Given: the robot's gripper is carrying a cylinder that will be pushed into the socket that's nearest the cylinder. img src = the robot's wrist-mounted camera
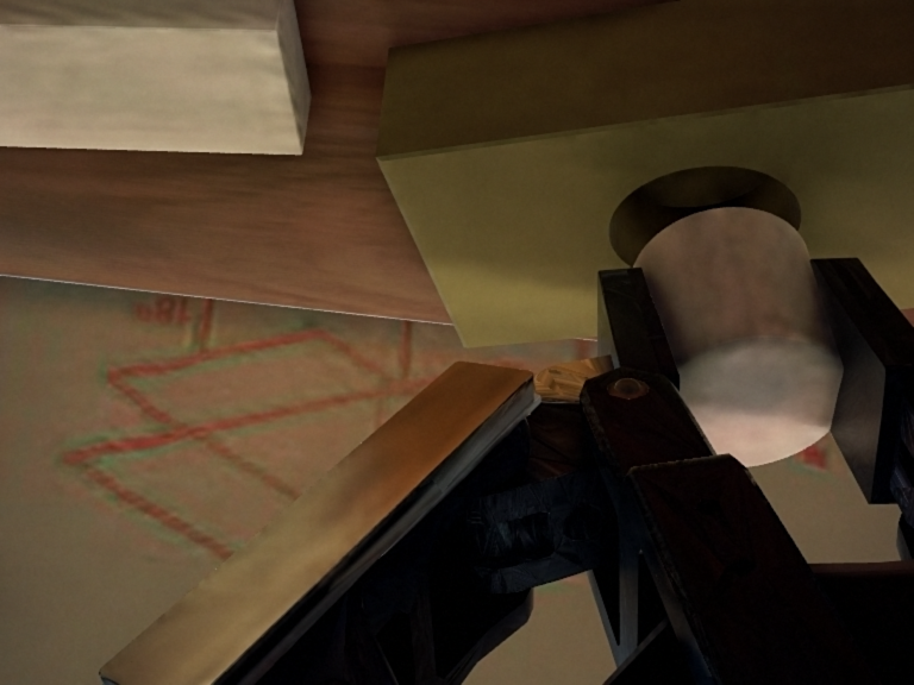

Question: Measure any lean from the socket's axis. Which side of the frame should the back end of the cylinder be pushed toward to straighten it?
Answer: Left
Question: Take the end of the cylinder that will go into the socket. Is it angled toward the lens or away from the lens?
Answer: Away from the lens
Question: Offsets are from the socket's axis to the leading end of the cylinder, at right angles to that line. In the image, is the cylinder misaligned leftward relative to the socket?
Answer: No
